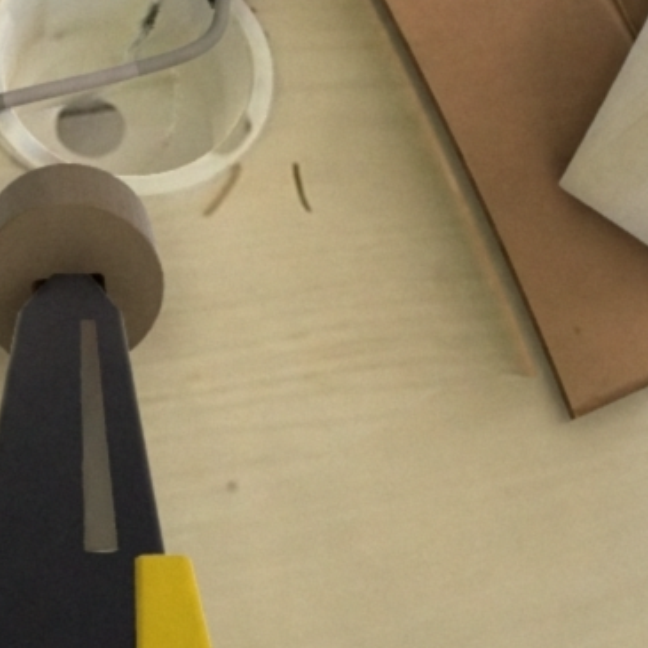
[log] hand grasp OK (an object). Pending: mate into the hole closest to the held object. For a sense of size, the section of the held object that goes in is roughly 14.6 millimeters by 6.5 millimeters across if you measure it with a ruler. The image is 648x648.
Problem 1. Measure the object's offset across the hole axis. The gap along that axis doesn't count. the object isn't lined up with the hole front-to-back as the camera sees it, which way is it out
forward, toward the camera

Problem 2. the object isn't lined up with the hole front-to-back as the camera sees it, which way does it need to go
back, away from the camera

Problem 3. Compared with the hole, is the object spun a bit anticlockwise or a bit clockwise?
clockwise

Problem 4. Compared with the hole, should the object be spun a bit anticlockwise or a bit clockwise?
anticlockwise

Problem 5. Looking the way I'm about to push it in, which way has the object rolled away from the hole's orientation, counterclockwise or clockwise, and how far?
Clockwise, 7°.

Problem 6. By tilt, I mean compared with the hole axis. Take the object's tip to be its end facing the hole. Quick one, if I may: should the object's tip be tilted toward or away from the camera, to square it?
Toward

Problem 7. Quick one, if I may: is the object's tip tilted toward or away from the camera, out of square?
Away

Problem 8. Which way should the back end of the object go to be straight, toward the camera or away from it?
Away from the camera, by 5°.
